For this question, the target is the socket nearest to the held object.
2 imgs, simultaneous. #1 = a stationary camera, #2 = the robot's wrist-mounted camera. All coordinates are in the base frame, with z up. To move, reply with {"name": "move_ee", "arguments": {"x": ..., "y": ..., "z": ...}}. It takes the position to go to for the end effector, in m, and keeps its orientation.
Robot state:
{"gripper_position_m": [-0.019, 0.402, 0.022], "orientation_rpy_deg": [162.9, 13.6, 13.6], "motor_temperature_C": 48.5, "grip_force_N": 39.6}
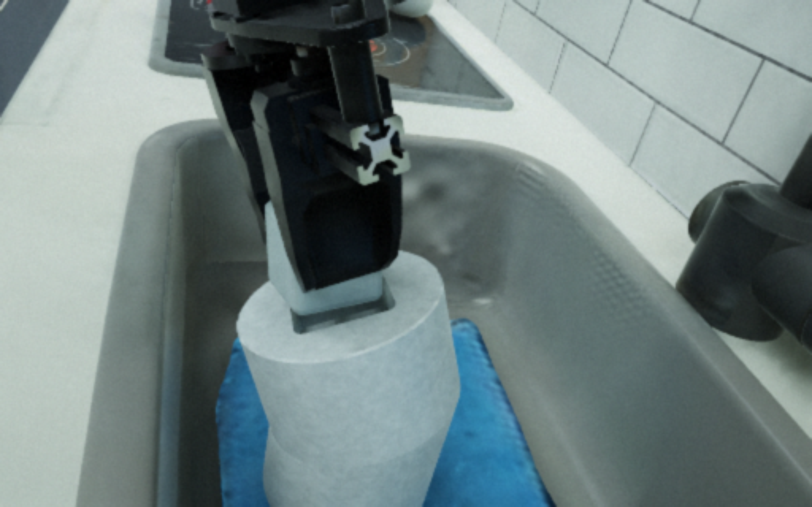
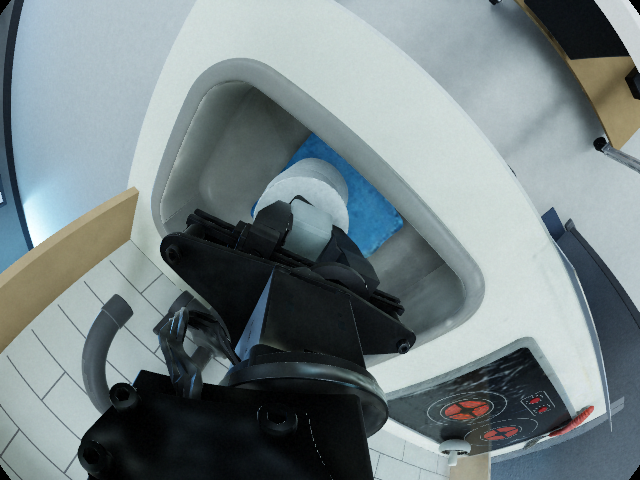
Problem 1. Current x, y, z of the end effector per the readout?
[-0.019, 0.402, 0.022]
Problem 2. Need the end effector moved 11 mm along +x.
{"name": "move_ee", "arguments": {"x": -0.008, "y": 0.402, "z": 0.022}}
